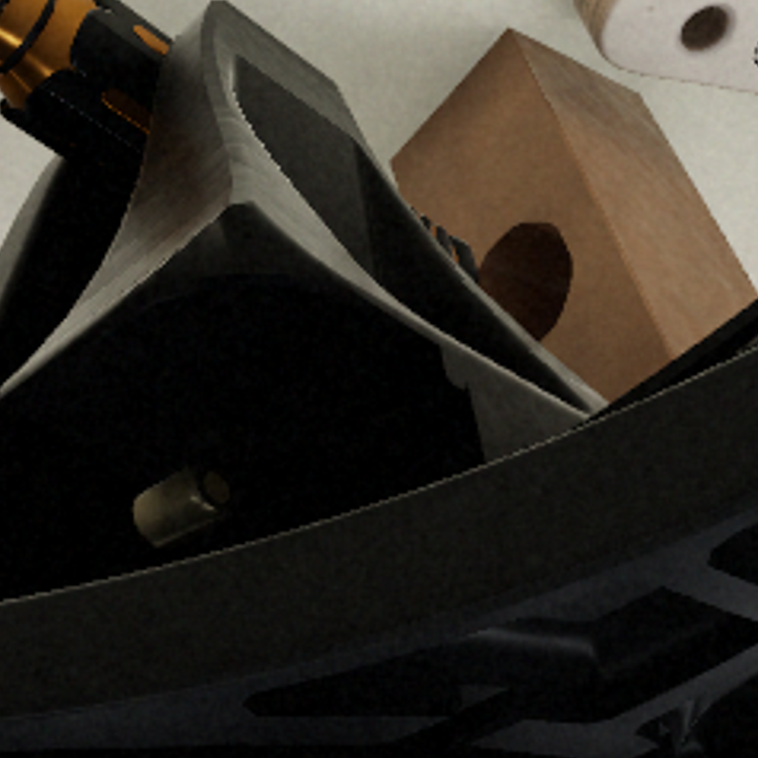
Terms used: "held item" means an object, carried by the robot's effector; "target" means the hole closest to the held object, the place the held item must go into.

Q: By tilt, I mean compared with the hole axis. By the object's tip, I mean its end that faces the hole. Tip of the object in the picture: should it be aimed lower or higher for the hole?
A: higher

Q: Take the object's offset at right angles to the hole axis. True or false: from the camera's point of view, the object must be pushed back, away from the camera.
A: True
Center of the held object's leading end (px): (429,302)
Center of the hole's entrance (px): (519,288)
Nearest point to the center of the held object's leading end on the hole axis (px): (385,241)
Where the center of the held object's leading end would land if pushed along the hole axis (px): (568,345)
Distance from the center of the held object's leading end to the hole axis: 0.017 m
